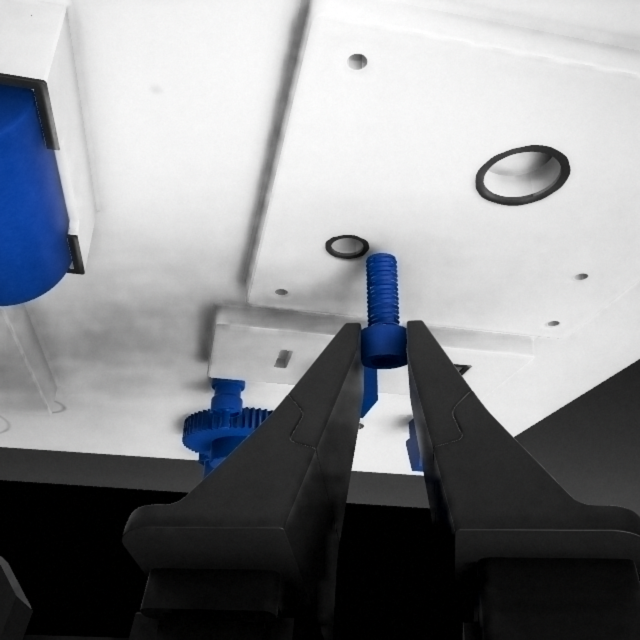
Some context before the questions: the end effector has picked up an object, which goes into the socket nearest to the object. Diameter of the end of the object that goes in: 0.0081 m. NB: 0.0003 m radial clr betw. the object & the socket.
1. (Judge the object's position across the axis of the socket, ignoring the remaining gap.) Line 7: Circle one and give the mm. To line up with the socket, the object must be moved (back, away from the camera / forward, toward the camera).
Back, away from the camera, 0.8 mm
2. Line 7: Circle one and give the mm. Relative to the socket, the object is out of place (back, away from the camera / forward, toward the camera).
Forward, toward the camera, 0.8 mm
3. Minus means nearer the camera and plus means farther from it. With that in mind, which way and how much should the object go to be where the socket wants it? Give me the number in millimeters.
+0.8 mm
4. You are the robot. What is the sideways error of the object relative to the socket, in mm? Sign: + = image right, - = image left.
+9.0 mm
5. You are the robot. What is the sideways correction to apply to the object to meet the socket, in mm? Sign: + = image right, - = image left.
-9.0 mm
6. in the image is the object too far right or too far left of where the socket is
too far right
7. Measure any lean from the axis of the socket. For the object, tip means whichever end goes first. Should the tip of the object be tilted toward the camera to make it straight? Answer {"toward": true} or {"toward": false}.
{"toward": false}
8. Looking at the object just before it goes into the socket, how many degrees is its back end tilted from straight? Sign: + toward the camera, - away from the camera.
-6°
